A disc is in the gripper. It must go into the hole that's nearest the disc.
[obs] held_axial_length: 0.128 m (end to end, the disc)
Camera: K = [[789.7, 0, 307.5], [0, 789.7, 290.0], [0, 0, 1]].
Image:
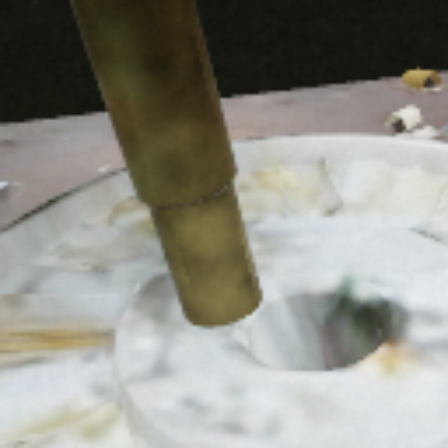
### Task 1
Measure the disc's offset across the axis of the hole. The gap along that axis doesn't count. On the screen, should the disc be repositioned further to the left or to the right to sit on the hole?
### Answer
It should be repositioned further to the right.
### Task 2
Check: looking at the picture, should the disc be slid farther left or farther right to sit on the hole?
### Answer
Farther right
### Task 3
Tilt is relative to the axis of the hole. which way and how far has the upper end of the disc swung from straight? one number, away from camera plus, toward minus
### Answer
+5°
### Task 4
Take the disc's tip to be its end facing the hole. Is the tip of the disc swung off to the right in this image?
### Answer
Yes.
